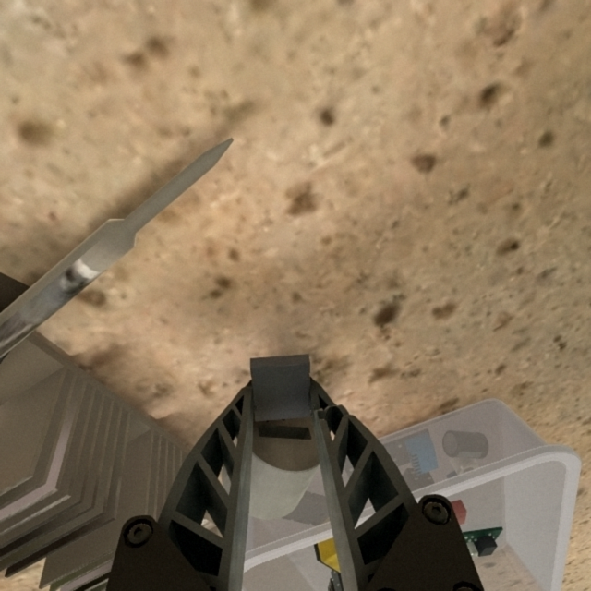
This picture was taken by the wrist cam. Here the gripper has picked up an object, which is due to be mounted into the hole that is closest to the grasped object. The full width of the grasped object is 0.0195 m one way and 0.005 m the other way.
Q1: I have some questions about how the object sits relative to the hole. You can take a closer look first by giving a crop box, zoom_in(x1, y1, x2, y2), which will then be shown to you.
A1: zoom_in(200, 340, 360, 500)
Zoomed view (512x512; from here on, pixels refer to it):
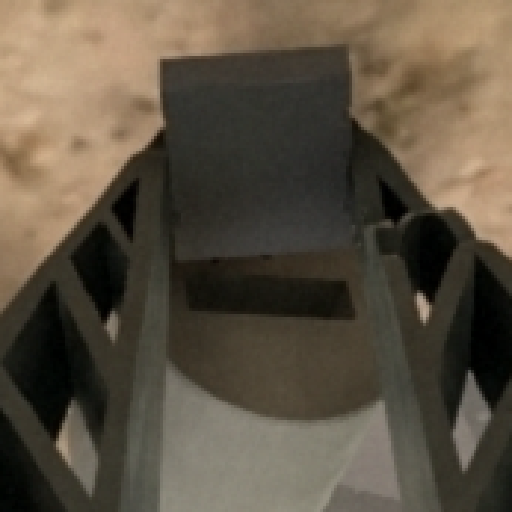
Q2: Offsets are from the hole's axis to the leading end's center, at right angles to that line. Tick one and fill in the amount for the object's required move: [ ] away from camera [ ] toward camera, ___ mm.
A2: Toward camera, 2 mm
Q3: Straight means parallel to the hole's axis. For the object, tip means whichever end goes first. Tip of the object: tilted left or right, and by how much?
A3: Right by 18°
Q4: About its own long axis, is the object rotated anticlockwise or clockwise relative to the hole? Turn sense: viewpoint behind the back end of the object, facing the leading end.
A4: clockwise
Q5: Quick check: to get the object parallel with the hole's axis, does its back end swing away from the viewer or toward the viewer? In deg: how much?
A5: 8° away
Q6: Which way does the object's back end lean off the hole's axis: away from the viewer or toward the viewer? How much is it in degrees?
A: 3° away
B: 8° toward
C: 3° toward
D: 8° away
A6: B
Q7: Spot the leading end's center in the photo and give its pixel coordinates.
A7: [263, 257]
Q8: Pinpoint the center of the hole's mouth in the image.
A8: [270, 295]
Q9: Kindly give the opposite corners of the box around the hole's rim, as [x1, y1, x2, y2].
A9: [182, 269, 357, 320]
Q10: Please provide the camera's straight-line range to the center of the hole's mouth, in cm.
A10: 16.9 cm
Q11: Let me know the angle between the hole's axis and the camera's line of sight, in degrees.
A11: 45
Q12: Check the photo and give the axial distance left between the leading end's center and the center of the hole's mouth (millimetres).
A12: 3
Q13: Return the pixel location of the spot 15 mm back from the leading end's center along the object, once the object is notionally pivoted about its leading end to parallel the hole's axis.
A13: [306, 163]
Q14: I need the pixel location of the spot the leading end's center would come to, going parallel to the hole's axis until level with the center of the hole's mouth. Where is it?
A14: [254, 276]
